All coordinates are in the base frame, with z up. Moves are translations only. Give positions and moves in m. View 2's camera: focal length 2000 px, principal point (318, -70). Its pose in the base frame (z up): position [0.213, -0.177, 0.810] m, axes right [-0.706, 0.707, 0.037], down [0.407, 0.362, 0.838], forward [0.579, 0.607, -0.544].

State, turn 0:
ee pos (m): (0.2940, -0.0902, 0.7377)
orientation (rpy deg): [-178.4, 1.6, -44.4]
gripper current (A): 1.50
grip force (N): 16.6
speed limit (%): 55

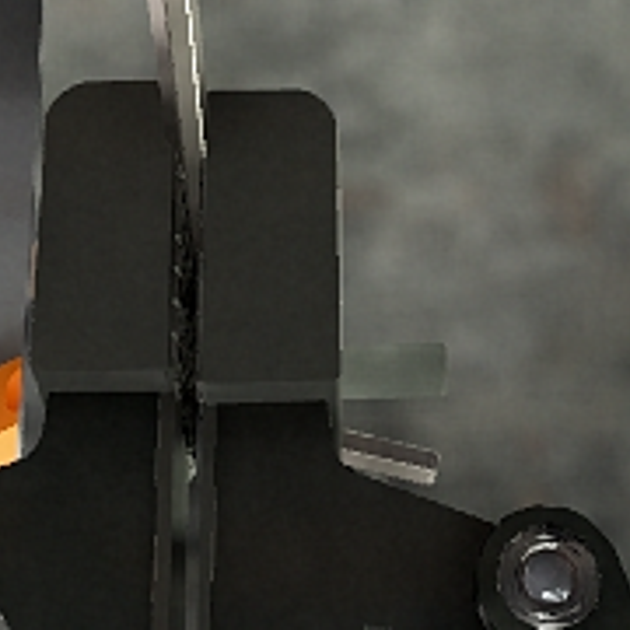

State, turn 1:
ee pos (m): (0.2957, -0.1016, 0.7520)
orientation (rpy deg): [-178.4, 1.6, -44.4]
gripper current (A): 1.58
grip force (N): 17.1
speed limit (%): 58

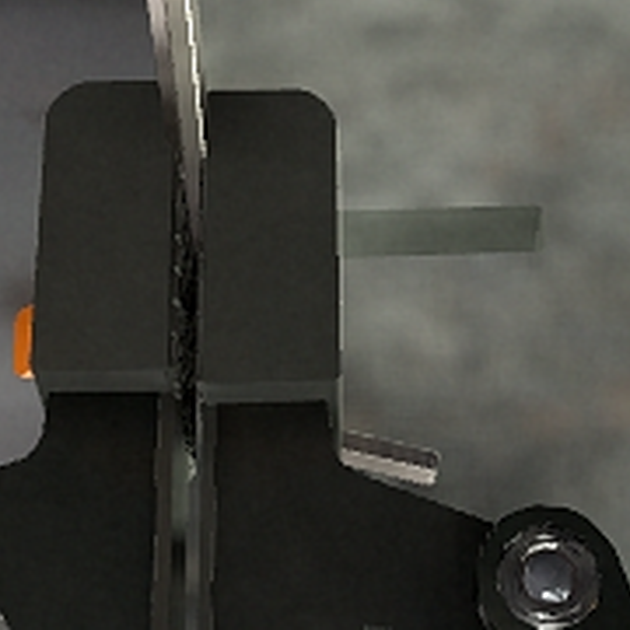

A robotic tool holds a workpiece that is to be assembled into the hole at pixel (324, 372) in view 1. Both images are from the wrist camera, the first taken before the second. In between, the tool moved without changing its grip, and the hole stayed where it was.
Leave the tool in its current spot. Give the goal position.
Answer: (0.2957, -0.1016, 0.7520)
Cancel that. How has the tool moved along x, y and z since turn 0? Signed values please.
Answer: (0.0017, -0.0114, 0.0143)
